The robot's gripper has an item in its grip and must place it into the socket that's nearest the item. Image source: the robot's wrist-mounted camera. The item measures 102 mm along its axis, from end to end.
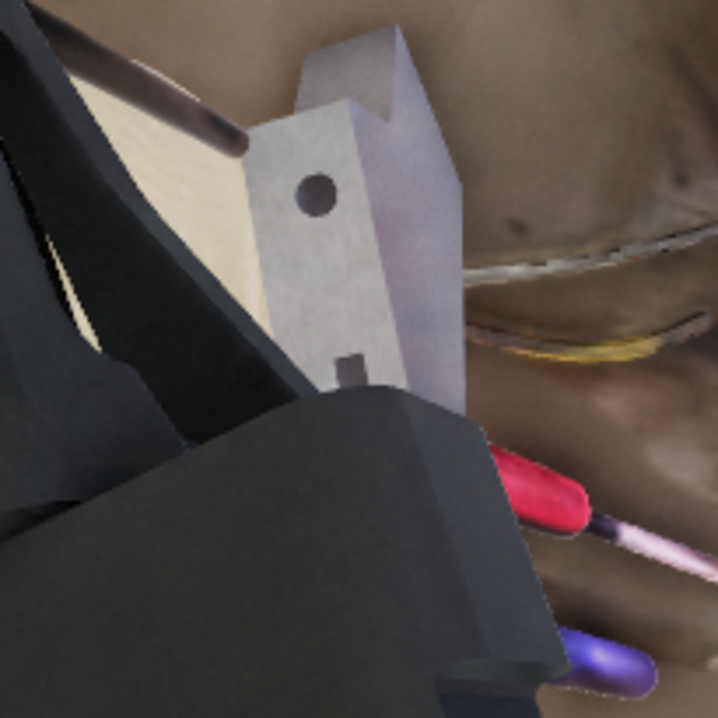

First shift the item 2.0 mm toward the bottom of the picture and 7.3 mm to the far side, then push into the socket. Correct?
No. That move goes the wrong way. Swing the item's rear end 5.7° to the near side, pivoting on its leading end. Move the item 2.0 mm toward the bottom of the picture and 7.3 mm to the near side. Then slide it straight in.
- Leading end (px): [242, 146]
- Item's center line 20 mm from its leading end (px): [174, 111]
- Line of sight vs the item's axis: 32.3°
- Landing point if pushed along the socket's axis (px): [282, 165]
